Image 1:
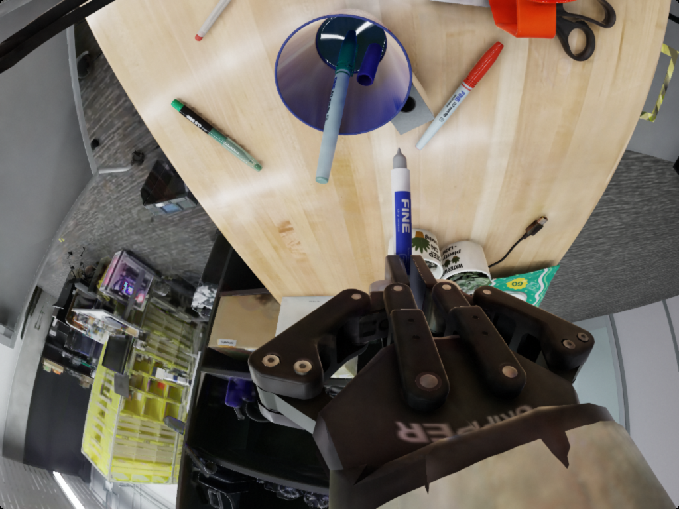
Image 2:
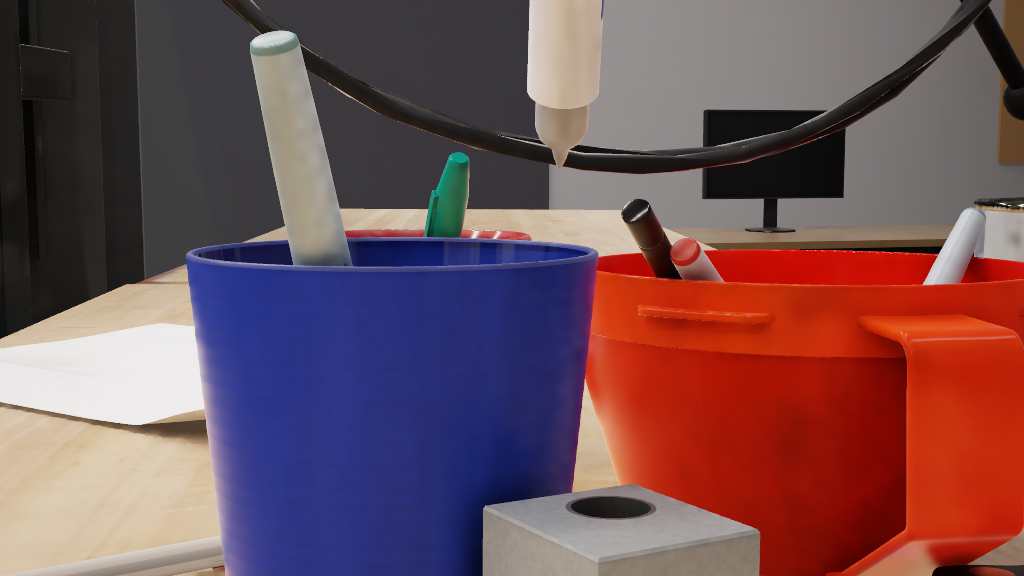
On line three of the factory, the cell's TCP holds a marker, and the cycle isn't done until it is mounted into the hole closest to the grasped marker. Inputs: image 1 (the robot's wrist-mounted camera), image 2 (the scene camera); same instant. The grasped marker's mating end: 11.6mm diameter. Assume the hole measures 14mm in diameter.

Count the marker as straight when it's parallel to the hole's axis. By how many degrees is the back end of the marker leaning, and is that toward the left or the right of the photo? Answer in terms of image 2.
2°, toward the right.

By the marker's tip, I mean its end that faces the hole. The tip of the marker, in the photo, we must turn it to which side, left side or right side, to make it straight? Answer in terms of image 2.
right

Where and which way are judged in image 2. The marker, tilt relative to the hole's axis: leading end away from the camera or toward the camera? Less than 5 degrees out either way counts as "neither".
Away

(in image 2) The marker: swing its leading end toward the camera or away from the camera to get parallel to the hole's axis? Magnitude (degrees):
Toward, 34 degrees

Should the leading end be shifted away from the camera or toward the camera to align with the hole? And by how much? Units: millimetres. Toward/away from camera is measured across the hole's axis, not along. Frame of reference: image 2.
Away, 1 mm
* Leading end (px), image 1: (398, 147)
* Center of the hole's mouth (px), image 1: (406, 104)
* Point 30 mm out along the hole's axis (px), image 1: (409, 123)
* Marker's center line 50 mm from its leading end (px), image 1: (401, 228)
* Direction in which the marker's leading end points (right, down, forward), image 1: [0.00, -1.00, 0.00]
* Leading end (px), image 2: (559, 166)
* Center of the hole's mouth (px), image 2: (610, 507)
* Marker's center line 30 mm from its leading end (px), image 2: (565, 5)
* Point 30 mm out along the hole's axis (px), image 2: (613, 336)
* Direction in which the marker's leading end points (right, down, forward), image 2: [-0.01, 0.77, 0.64]
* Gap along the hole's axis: 59 mm
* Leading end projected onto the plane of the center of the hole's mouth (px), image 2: (556, 507)
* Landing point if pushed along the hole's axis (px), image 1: (393, 104)
